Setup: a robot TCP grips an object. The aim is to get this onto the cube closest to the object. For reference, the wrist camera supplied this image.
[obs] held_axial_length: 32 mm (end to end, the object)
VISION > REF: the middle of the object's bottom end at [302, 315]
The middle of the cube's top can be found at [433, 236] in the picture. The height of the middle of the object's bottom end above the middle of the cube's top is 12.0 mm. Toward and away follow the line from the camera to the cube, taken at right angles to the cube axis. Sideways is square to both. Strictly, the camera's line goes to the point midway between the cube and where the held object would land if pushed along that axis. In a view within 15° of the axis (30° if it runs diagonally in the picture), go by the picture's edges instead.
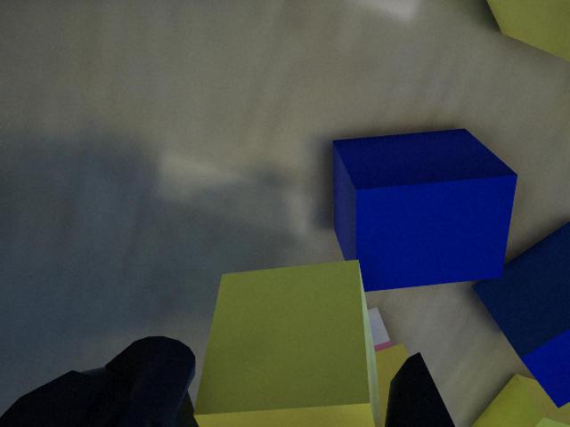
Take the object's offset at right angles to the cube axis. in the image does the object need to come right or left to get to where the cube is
right
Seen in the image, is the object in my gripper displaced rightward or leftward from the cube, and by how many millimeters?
Leftward, 32.8 mm
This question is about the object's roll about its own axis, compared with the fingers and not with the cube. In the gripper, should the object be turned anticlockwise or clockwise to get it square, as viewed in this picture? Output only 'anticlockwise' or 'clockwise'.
clockwise
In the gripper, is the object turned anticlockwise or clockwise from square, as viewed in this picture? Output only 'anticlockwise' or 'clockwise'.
anticlockwise
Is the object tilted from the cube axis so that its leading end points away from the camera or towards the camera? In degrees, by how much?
5° towards
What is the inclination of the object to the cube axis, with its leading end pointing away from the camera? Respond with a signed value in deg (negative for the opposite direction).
-5
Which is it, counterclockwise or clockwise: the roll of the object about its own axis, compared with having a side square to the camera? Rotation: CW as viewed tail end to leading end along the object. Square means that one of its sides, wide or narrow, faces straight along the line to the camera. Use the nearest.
counterclockwise
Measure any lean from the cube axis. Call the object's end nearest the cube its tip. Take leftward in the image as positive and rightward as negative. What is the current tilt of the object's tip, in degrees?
-12°
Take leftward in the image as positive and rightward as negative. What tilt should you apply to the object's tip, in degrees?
12°
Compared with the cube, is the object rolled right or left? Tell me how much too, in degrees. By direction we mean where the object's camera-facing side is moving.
9° left
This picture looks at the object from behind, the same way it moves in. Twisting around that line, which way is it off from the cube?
Counterclockwise.
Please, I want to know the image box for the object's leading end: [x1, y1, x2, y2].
[222, 258, 375, 362]
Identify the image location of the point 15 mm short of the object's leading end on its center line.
[299, 374]
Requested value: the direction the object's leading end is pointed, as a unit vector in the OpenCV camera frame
[0.06, -0.61, 0.79]
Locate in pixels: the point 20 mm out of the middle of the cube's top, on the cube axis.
[467, 288]
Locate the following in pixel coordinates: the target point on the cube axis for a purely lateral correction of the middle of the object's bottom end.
[452, 265]
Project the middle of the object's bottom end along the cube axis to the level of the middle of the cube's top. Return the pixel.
[296, 282]
